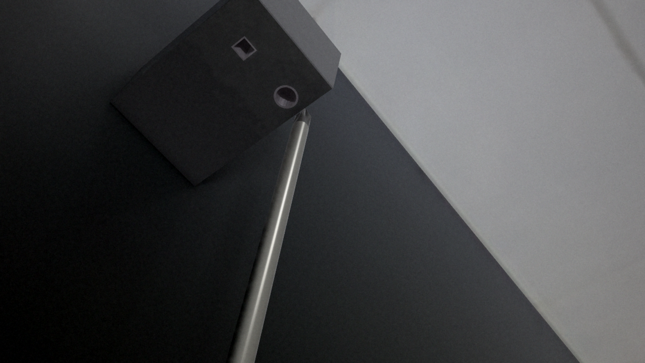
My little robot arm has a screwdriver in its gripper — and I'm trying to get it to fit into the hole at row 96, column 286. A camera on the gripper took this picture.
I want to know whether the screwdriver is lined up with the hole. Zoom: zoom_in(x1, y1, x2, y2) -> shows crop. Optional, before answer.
zoom_in(250, 60, 350, 160)
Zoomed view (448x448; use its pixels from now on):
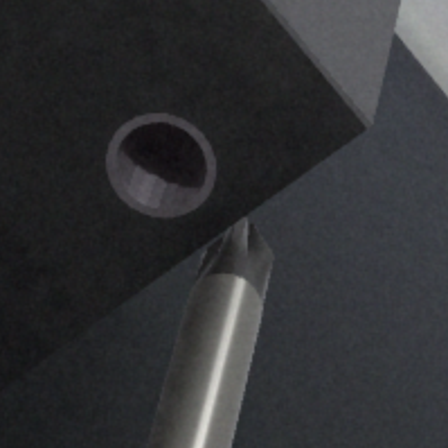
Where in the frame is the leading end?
(245, 225)
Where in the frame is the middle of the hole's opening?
(161, 165)
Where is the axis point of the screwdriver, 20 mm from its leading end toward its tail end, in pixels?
(212, 353)
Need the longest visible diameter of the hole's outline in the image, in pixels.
93
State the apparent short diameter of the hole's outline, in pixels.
84
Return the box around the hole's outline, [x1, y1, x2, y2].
[115, 122, 206, 208]
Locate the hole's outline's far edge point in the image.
(147, 206)
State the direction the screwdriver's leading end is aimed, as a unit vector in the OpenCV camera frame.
[0.09, -0.54, 0.84]
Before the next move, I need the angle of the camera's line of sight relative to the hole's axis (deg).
26
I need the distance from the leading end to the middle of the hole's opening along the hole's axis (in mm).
11
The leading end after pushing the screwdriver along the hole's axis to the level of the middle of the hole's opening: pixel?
(263, 167)
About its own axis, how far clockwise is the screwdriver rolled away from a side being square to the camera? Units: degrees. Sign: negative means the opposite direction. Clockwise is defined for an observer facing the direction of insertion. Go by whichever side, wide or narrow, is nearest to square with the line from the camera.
29
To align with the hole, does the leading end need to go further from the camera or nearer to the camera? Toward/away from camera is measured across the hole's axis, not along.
further
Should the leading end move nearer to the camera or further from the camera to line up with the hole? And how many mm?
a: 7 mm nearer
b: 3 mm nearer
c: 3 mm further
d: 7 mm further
c
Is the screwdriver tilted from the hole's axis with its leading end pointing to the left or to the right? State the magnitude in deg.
1 degree left
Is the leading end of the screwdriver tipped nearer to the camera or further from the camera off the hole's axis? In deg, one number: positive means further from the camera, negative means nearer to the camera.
-1
